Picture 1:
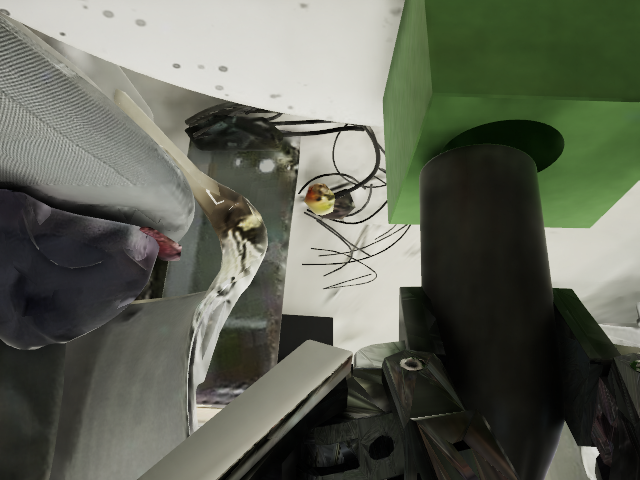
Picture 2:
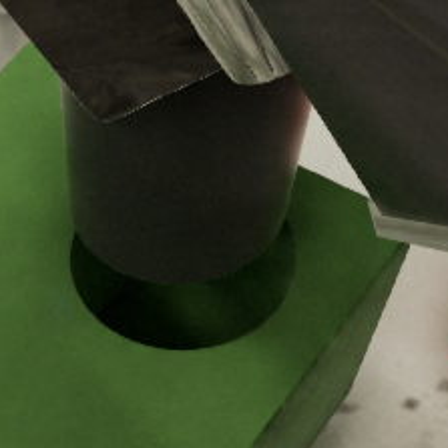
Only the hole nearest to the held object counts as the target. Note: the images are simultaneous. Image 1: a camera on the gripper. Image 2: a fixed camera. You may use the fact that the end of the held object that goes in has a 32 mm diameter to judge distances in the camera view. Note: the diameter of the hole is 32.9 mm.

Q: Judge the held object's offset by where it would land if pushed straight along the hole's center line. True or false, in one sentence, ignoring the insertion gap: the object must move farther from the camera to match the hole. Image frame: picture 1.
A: False, it must not move farther from the camera.
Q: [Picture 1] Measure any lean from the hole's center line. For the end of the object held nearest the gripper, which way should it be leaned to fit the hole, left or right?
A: right
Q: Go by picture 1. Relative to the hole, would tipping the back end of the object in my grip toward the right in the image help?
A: Yes
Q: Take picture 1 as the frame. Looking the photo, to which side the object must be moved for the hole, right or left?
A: Right
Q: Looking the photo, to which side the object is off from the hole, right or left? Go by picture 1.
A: Left
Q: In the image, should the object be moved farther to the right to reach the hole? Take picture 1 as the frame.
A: Yes
